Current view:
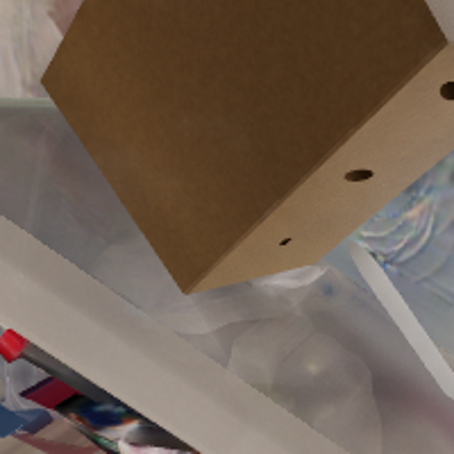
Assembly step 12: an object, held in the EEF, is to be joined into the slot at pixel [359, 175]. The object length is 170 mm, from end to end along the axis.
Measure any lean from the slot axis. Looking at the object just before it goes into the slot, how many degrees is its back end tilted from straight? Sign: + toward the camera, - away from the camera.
+7.3°

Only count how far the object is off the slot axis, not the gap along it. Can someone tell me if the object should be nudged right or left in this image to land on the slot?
It should be nudged right.

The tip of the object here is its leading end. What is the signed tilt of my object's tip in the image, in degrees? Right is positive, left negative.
-3.1°

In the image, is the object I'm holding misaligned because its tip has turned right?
No

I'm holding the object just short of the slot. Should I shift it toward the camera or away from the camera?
I should shift it toward the camera.

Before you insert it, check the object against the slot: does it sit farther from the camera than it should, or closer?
Farther
